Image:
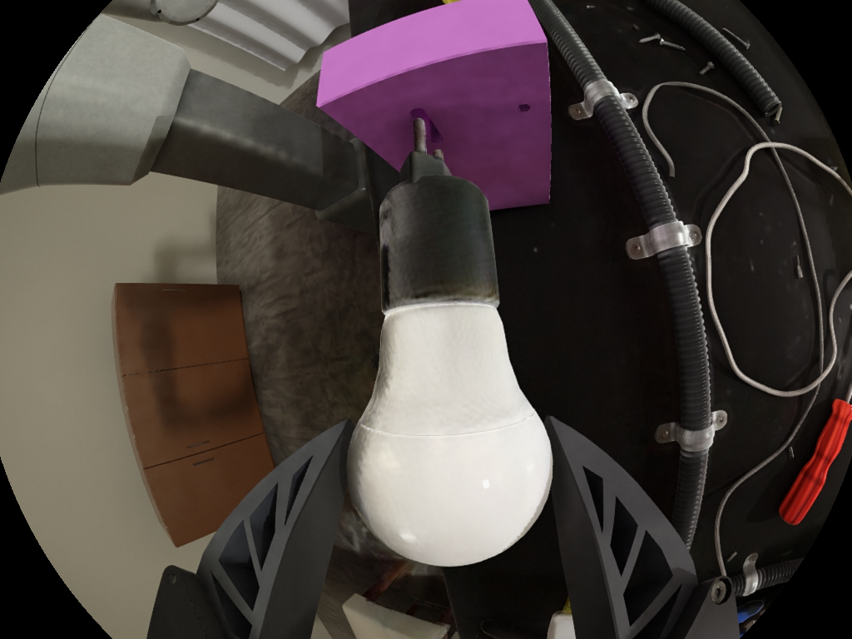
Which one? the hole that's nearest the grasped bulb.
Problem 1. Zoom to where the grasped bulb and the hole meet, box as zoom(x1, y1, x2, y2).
zoom(260, 70, 570, 380)
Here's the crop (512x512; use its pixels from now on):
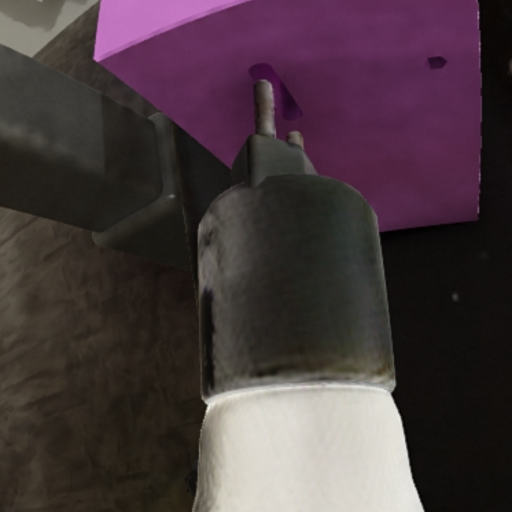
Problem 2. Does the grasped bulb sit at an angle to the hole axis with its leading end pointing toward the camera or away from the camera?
away
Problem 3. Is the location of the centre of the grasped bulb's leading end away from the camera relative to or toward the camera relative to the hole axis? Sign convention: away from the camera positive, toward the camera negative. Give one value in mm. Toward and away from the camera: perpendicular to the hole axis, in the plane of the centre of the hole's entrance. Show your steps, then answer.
Leading end at (278, 110), hole at (277, 94)
Gap along the axis ≈ 2.7 mm
Pushed straight in, it lands at (278, 101)
Its miss has a component of 6.9 px away from the camera
Scale that way ≈ 2.51 px/mm
Offset = 6.9 / 2.51 = 2.7 mm
Final answer: 2.7
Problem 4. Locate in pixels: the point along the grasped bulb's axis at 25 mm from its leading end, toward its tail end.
(286, 206)
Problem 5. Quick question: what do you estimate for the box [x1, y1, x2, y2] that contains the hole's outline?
[249, 63, 302, 120]
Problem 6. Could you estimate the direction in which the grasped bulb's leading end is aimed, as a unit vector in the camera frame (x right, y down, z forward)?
[-0.06, -0.99, 0.13]
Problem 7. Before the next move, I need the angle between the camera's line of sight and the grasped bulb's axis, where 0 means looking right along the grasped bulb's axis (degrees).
49
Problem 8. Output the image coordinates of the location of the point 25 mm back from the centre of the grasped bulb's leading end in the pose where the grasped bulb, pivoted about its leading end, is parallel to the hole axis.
(288, 214)
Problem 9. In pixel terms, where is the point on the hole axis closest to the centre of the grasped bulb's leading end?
(278, 104)
